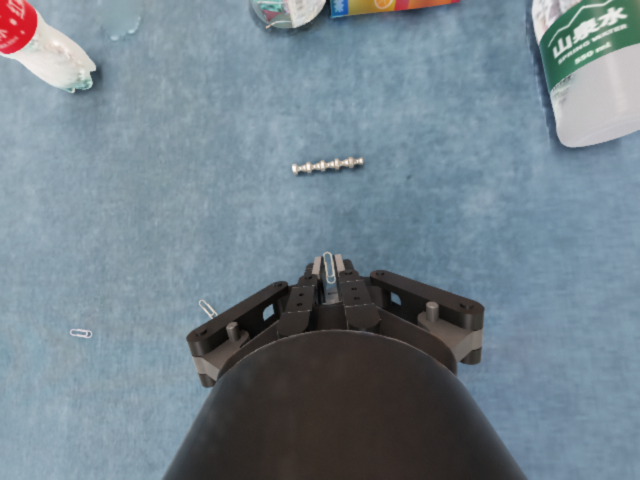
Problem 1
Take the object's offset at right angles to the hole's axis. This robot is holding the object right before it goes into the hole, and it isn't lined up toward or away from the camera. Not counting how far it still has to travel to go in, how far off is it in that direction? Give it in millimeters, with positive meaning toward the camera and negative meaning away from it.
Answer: -2 mm
